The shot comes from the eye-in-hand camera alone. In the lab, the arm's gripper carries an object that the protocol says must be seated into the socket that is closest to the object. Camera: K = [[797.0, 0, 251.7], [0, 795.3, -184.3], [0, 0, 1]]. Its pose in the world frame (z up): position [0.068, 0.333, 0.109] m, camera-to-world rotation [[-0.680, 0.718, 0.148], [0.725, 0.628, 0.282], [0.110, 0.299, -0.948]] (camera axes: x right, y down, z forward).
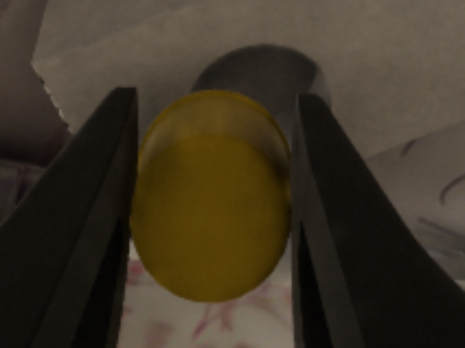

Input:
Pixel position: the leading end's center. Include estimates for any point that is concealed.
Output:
(214, 168)

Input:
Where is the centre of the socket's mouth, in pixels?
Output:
(259, 107)

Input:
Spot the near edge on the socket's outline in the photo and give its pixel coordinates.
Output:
(252, 45)

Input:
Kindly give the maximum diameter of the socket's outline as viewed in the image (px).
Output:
146

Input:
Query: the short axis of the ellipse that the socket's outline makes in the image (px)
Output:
121

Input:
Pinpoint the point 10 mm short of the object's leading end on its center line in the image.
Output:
(212, 193)

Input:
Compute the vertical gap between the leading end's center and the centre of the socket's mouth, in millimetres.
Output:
14

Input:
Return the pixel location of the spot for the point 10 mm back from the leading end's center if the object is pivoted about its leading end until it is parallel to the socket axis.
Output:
(219, 224)

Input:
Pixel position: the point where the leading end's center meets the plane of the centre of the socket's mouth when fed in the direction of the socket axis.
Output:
(209, 106)

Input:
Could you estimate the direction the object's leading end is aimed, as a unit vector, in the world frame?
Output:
[0.25, 0.34, -0.91]

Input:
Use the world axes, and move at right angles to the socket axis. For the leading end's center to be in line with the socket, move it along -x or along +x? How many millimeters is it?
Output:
5 mm -x

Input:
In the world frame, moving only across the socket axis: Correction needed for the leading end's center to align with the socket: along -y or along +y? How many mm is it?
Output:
6 mm +y

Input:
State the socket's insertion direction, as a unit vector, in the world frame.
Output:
[0.00, 0.00, -1.00]

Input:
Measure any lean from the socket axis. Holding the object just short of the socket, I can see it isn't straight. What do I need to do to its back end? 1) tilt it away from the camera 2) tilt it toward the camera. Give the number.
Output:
1

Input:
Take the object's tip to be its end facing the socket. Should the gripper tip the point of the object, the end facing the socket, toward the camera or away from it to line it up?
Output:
Toward the camera

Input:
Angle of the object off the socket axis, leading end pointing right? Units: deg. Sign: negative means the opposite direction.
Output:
2

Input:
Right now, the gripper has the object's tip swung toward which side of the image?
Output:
Right

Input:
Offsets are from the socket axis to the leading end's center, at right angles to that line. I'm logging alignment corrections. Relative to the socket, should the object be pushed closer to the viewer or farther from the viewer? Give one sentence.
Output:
It should be pushed farther from the viewer.
